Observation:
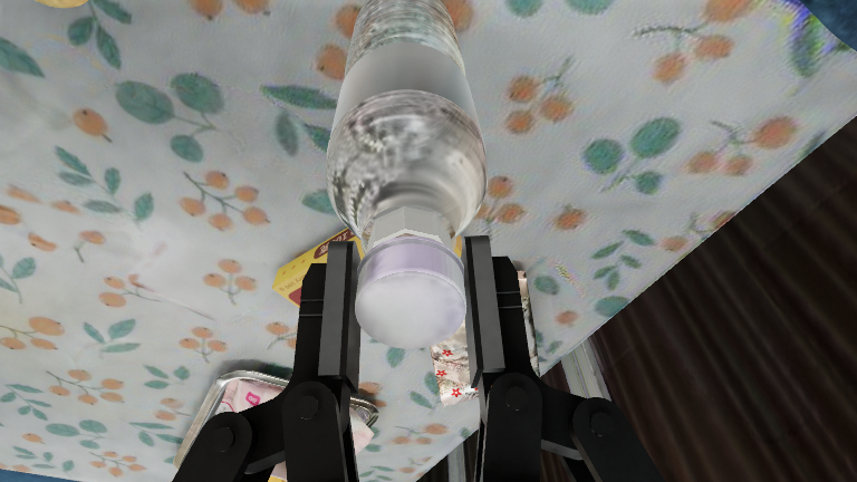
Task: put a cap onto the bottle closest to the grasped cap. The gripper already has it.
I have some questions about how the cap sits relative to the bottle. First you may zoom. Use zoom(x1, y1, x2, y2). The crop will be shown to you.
zoom(330, 190, 500, 360)
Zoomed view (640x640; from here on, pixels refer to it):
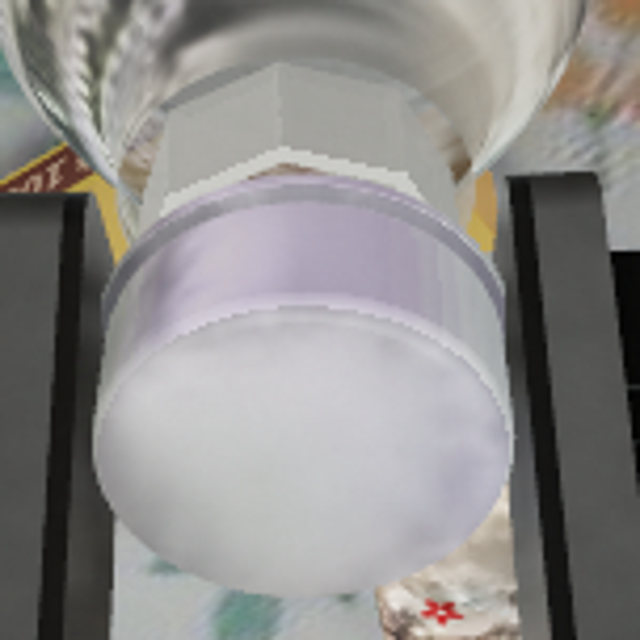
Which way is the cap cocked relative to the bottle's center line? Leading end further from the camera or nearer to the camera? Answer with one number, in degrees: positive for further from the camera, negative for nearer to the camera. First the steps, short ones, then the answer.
If it were straight, the cap would be seen about 45° from end-on
It's seen about 42° from end-on
Its rear end leans 45 - 42 = 3° nearer to the camera, so its leading end points further from the camera
So: 3
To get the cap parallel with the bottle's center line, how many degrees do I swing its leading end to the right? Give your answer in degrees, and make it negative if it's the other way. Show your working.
Leading end at (305, 336)
10 mm back along its center line: (305, 428)
If it were straight, that would be at (307, 433)
The difference has a component of 2.2 px to the left
At about 13.88 px/mm, that's 2.2 / 13.88 = 0.2 mm
Its rear end leans asin(0.2 / 10) = 1° that way, so its leading end points to the right
So: -1
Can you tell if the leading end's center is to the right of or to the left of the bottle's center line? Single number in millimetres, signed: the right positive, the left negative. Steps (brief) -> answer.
Leading end at (305, 336), bottle at (299, 273)
Gap along the axis ≈ 7.1 mm
Pushed straight on, it lands at (303, 273)
Its miss has a component of 4.5 px to the right
Scale that way ≈ 12.65 px/mm
Offset = 4.5 / 12.65 = 0.4 mm
So: 0.4
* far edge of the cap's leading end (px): (308, 480)
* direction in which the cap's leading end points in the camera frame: [-0.03, -0.60, 0.80]
